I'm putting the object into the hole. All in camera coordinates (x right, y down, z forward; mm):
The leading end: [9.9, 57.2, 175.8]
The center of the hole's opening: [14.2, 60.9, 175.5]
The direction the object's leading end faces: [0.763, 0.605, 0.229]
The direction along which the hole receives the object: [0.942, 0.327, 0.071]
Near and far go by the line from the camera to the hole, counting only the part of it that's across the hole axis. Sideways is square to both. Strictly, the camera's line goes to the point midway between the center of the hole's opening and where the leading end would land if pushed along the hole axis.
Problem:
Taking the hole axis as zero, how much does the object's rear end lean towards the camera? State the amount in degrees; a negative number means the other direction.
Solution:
15
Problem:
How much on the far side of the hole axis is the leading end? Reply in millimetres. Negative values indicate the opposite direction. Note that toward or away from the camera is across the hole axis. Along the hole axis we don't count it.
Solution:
0
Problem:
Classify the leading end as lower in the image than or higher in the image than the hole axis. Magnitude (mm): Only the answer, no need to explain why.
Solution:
higher, 2 mm
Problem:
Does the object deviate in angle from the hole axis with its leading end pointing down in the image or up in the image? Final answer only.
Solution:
down
